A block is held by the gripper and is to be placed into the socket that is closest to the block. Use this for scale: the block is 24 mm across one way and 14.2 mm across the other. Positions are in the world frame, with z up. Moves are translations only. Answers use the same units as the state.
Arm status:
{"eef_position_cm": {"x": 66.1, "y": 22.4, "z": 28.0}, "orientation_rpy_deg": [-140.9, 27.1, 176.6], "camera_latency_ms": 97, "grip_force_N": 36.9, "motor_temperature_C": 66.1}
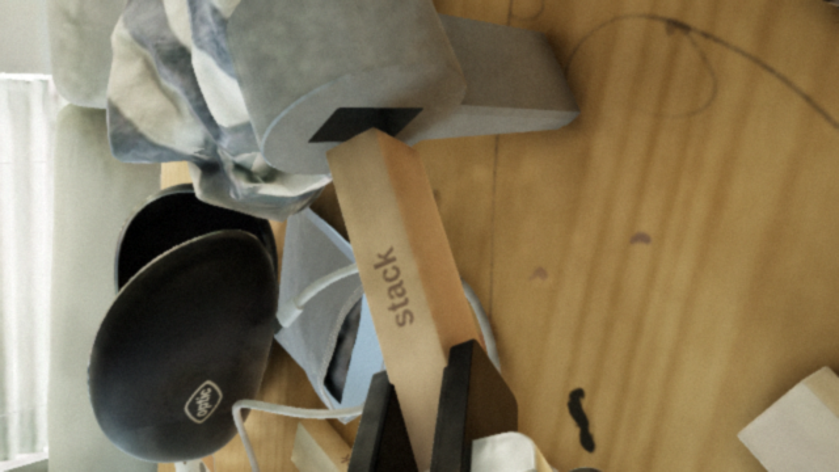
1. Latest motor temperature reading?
66.1 C
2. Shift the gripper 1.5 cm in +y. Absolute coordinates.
{"x": 66.1, "y": 23.9, "z": 28.0}
